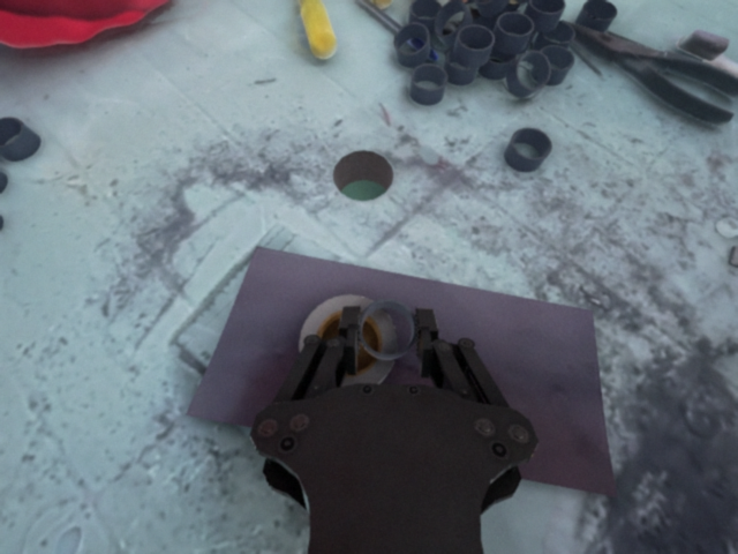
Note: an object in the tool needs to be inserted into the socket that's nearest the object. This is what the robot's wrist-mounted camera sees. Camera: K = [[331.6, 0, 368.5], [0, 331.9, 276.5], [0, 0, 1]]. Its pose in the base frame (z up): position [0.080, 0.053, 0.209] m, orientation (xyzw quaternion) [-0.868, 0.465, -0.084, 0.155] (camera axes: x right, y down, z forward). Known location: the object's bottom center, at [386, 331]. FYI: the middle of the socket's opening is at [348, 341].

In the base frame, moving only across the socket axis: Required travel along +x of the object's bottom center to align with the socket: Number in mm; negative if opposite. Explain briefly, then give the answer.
Move right ≈ -20.6 mm, along [0.55, -0.83, 0.00]
Move toward the bottom of the picture ≈ 4.9 mm, along [-0.83, -0.55, 0.00]
x: -20.6 × 0.55 + 4.9 × -0.83 = -15.4 mm
=> -15.4
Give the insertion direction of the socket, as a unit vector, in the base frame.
[0.00, 0.00, -1.00]
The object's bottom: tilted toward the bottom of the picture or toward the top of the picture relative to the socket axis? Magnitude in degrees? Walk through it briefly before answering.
Bottom at [386, 331]
10 mm back along its center line: [387, 328]
If it were straight, that would be at [387, 328]
The difference has a component of 0.7 px toward the bottom of the picture
At about 1.95 px/mm, that's 0.7 / 1.95 = 0.4 mm
Its back end leans asin(0.4 / 10) = 2° that way, so its bottom points toward the top of the picture
=> Up, 2°
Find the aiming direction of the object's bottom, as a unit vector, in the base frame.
[0.04, 0.01, -1.00]
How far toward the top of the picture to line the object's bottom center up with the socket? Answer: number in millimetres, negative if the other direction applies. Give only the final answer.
-4.9
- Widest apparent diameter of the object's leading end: 56 px
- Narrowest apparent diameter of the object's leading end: 54 px
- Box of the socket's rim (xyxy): [318, 312, 379, 373]
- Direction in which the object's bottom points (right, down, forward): [0.01, 0.31, 0.95]
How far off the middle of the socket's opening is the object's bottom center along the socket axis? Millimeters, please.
Hard to tell when looking along the axis: roughly 0 to 7 mm. A side view would settle it.
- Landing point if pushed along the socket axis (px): [386, 332]
